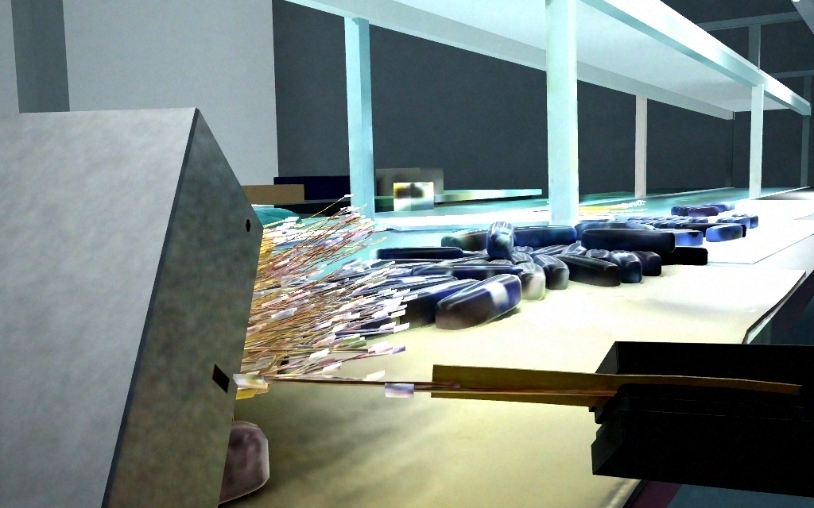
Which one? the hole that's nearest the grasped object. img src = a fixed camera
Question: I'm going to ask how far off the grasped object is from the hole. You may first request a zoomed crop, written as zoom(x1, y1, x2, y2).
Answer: zoom(190, 260, 380, 450)
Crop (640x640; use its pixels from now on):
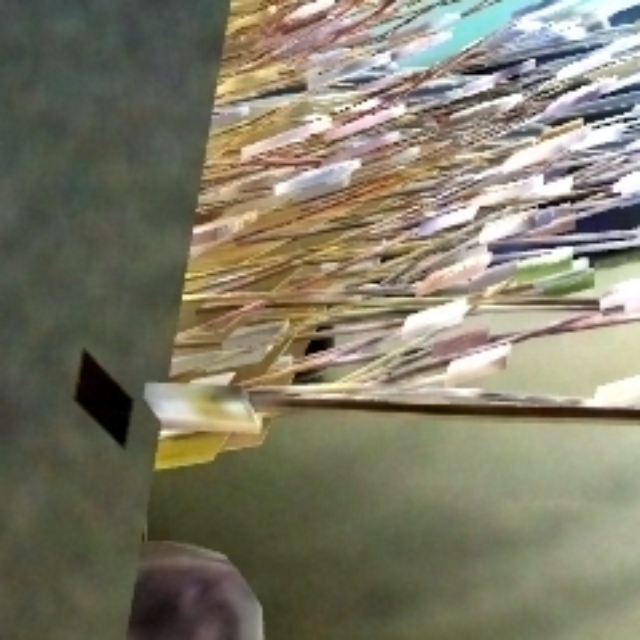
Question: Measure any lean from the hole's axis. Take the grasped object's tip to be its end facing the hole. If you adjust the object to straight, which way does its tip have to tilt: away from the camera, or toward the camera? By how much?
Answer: Away from the camera, 5 degrees
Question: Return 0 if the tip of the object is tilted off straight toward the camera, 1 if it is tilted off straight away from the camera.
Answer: 0
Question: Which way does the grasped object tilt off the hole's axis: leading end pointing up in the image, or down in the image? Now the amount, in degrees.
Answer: Up, 1°
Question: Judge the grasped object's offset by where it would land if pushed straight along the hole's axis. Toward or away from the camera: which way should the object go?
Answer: Toward the camera
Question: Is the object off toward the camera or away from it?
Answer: away
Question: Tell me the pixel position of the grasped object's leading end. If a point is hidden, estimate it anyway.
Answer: (155, 406)
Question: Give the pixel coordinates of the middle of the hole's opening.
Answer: (104, 399)
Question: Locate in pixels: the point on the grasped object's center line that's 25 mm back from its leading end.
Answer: (543, 421)
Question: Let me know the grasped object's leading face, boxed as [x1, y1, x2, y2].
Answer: [141, 381, 169, 430]
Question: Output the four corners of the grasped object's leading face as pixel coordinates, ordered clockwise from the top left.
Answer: (143, 381), (169, 415), (166, 430), (141, 397)
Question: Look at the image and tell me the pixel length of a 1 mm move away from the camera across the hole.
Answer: 5.7
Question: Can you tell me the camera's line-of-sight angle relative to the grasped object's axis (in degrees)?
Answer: 75°
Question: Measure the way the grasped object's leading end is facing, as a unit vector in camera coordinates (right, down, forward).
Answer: [-1.00, -0.03, 0.05]
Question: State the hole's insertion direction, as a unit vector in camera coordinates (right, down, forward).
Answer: [-0.99, 0.01, 0.12]
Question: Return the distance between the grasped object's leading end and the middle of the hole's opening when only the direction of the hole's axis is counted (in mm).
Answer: 3 mm
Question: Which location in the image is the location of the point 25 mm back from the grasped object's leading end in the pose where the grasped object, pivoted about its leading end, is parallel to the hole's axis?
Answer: (538, 411)
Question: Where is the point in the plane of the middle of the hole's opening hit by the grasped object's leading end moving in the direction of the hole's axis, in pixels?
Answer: (115, 405)
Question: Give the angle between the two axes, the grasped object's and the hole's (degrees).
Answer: 5°
